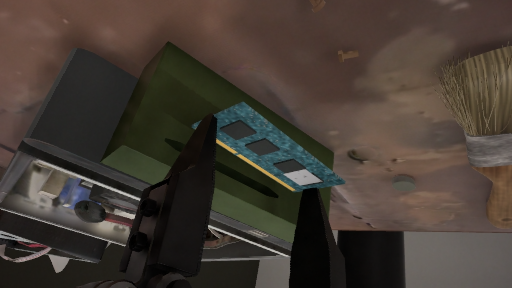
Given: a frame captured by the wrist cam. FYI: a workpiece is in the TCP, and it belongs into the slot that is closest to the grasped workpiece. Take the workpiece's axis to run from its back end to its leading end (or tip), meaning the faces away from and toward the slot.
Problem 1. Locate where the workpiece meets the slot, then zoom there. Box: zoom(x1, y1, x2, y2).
zoom(130, 78, 340, 288)
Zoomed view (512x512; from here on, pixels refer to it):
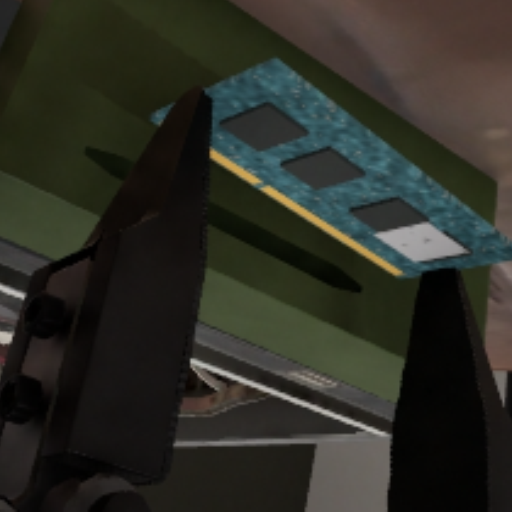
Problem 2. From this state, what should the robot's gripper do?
Swing the workpiece's back end 3.6° up in the image and 5.1° toward the camera, pivoting on its leading end. Move the workpiece 2 mm toward the camera. Then guide it straight in.
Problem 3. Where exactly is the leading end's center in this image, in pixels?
(290, 206)
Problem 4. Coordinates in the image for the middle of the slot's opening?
(237, 227)
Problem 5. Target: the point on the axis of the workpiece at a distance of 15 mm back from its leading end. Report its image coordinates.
(350, 190)
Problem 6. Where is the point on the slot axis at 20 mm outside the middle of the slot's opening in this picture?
(301, 204)
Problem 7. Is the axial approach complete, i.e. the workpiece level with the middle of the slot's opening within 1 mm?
No
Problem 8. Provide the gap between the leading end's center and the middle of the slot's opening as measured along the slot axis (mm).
15
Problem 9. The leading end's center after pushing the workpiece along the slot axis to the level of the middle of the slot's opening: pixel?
(244, 223)
